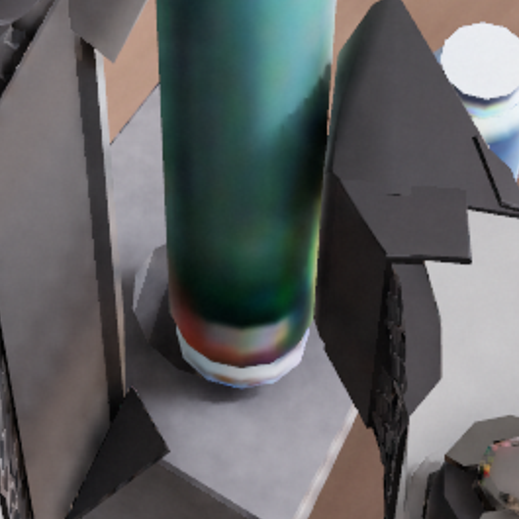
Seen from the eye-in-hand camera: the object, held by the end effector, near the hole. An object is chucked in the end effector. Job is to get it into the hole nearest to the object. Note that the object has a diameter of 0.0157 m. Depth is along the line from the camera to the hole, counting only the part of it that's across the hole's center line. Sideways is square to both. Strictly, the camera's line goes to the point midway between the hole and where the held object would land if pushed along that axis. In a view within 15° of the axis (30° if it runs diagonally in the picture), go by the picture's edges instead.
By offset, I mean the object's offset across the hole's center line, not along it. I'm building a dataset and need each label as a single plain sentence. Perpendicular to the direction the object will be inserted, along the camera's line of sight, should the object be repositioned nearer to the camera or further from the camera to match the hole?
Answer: It should be repositioned further from the camera.
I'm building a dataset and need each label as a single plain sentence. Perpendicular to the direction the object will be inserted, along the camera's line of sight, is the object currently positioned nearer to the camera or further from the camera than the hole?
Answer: It is positioned nearer to the camera.
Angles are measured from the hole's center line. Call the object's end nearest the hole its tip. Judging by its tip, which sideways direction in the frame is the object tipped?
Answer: Right
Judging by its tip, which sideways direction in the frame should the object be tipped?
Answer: Left
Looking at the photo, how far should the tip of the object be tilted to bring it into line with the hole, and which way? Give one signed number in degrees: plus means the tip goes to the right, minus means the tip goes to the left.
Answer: -13°
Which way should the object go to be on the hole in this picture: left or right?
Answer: left
